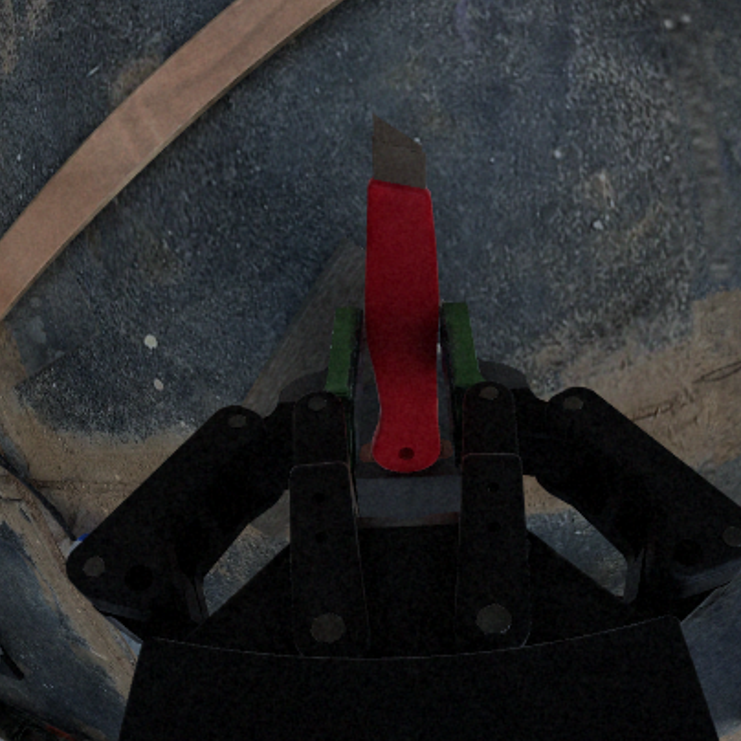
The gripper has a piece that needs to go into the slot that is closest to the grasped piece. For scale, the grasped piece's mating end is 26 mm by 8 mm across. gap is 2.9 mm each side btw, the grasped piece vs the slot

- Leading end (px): [406, 466]
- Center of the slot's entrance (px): [406, 450]
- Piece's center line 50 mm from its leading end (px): [402, 380]
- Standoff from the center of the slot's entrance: 0.9 mm
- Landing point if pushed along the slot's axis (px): [406, 468]
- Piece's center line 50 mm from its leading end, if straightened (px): [398, 349]
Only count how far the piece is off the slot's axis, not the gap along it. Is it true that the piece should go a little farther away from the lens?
Yes
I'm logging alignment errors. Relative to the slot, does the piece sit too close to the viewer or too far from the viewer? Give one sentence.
It sits too close to the viewer.
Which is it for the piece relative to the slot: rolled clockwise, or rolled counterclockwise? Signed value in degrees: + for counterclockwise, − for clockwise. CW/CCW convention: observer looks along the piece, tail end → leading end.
+1
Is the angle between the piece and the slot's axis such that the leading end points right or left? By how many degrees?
Left, 1°
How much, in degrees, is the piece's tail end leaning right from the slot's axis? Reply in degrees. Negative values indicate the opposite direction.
+1
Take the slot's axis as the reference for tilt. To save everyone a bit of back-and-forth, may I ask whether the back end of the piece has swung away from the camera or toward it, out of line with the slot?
Toward
